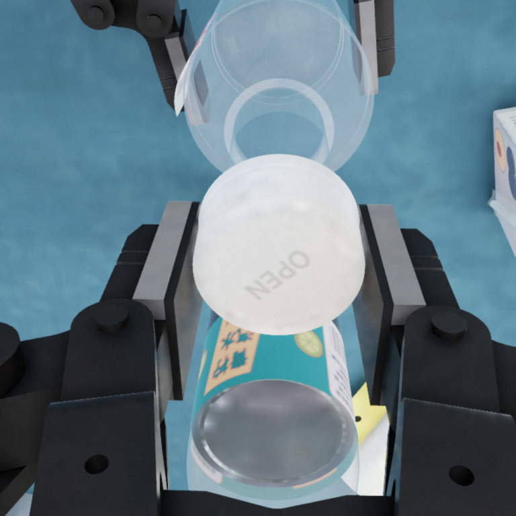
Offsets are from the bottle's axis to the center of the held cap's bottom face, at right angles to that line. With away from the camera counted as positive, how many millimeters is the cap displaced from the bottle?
2.8 mm

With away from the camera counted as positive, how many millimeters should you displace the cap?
-2.8 mm

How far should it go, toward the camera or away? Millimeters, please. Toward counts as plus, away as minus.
+2.8 mm

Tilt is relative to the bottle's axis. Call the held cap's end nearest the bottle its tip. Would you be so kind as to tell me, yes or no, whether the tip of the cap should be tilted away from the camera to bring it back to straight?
Yes
